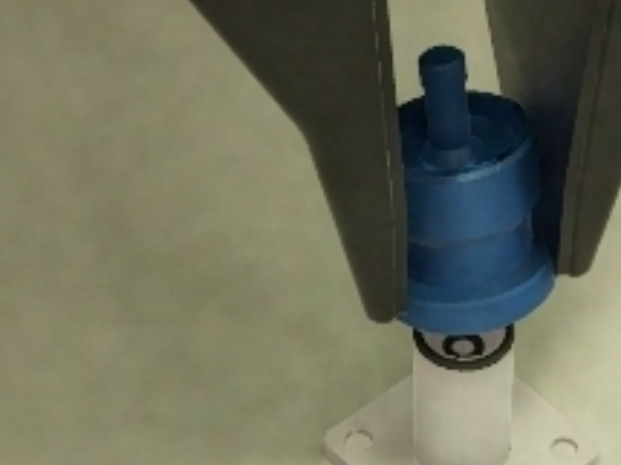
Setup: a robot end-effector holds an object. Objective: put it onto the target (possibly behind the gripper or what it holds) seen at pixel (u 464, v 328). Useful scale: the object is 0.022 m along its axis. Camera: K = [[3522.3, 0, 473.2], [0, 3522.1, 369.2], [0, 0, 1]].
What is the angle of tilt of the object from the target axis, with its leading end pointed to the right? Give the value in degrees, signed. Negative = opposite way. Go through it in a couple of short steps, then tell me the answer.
Leading end at x=468, y=286
20 mm back along its center line: x=443, y=80
If it were straight, that would be at x=472, y=115
The difference has a component of 29.8 px to the left
At about 12.82 px/mm, that's 29.8 / 12.82 = 2.3 mm
Its top leans asin(2.3 / 20) = 7° that way, so its leading end points to the right
Final answer: 7

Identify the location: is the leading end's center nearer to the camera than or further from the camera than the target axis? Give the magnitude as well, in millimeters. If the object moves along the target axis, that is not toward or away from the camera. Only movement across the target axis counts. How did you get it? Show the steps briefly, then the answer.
Leading end at x=468, y=286, target at x=464, y=328
Gap along the axis ≈ 3.1 mm
Pushed straight on, it lands at x=467, y=311
Its miss has a component of 16.8 px further from the camera
Scale that way ≈ 9.13 px/mm
Offset = 16.8 / 9.13 = 1.8 mm
Final answer: Further, 1.8 mm

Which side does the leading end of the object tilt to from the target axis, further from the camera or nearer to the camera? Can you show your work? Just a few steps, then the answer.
Leading end at x=468, y=286
20 mm back along its center line: x=443, y=80
If it were straight, that would be at x=472, y=115
The difference has a component of 40.1 px further from the camera
At about 9.11 px/mm, that's 40.1 / 9.11 = 4.4 mm
Its top leans asin(4.4 / 20) = 13° that way, so its leading end points nearer to the camera
Final answer: Nearer
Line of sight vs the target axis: 41°
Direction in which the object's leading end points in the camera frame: [0.10, 0.80, 0.59]
